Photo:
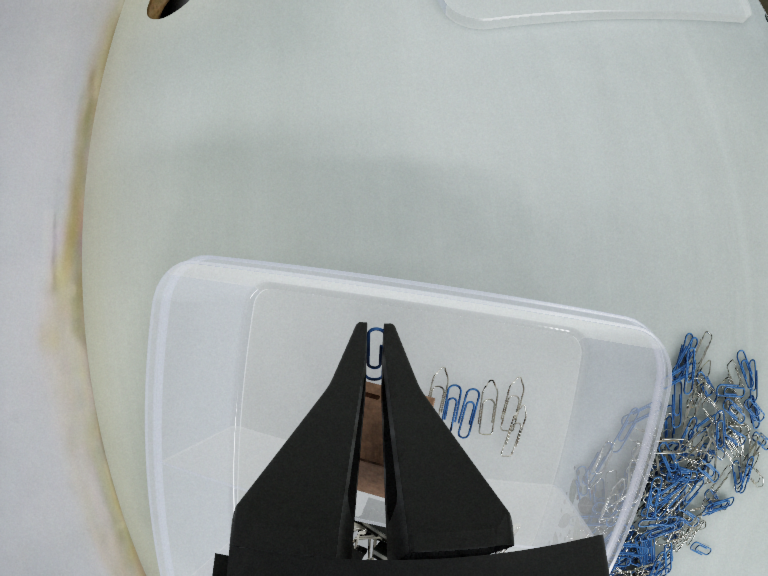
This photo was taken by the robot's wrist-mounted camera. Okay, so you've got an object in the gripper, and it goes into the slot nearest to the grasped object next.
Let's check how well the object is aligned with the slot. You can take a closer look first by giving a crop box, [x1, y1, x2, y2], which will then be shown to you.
[310, 320, 450, 460]
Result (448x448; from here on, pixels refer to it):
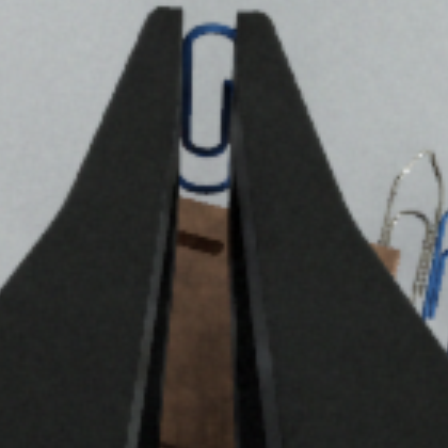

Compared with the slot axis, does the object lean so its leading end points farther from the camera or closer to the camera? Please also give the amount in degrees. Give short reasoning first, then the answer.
If it were straight, the object would be seen about 41° from end-on
It's seen about 37° from end-on
Its rear end leans 41 - 37 = 4° closer to the camera, so its leading end points farther from the camera
Answer: 4 deg farther

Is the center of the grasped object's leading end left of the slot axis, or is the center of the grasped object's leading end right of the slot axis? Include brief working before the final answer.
Leading end at (203, 192), slot at (189, 240)
Gap along the axis ≈ 13.9 mm
Pushed straight in, it lands at (200, 264)
Its miss has a component of 12.5 px right
Scale that way ≈ 7.94 px/mm
Offset = 12.5 / 7.94 = 1.6 mm
Answer: right

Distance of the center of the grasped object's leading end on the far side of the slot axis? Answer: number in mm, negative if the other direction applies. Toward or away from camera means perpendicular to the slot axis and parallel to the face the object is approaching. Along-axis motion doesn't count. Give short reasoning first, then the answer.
Leading end at (203, 192), slot at (189, 240)
Gap along the axis ≈ 13.9 mm
Pushed straight in, it lands at (200, 264)
Its miss has a component of 23.8 px closer to the camera
Scale that way ≈ 6.16 px/mm
Offset = 23.8 / 6.16 = 3.9 mm
Answer: -3.9

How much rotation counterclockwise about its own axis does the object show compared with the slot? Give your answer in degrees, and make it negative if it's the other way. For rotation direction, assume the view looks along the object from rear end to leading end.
14
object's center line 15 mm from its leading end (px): (206, 109)
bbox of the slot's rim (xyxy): [154, 226, 223, 254]
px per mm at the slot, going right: 7.9
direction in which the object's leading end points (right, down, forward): [-0.04, 0.78, 0.63]
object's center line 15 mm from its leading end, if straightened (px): (207, 102)
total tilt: 4 deg
